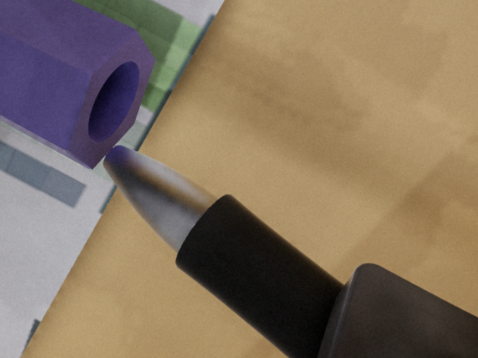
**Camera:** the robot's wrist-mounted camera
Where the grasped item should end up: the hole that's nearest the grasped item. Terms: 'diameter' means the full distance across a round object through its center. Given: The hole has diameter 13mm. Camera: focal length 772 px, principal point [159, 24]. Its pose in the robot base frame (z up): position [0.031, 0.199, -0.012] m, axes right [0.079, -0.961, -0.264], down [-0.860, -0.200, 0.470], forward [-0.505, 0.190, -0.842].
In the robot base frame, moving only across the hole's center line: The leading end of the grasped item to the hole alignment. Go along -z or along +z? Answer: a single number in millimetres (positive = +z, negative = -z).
-4.8
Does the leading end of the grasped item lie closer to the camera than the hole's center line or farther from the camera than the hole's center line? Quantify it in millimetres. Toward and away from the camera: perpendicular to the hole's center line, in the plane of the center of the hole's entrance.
Closer, 0.3 mm
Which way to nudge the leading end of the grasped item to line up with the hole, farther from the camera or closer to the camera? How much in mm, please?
Farther, 0.3 mm
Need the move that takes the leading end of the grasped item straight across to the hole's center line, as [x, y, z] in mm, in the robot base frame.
[4.7, -1.7, -4.8]
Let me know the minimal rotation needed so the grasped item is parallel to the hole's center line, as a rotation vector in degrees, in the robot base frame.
[7, 2, 7]
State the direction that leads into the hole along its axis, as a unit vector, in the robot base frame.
[0.06, 0.96, -0.28]
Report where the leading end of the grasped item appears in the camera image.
[110, 154]
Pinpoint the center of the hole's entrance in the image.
[114, 102]
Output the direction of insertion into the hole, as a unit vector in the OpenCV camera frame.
[-0.84, -0.37, 0.38]
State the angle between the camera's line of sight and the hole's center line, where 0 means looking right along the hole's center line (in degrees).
67°
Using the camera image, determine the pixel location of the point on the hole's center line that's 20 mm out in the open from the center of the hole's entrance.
[235, 162]
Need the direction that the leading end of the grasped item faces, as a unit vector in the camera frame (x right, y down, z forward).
[-0.75, -0.52, 0.40]
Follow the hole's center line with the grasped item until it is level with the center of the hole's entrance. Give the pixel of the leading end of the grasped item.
[91, 144]
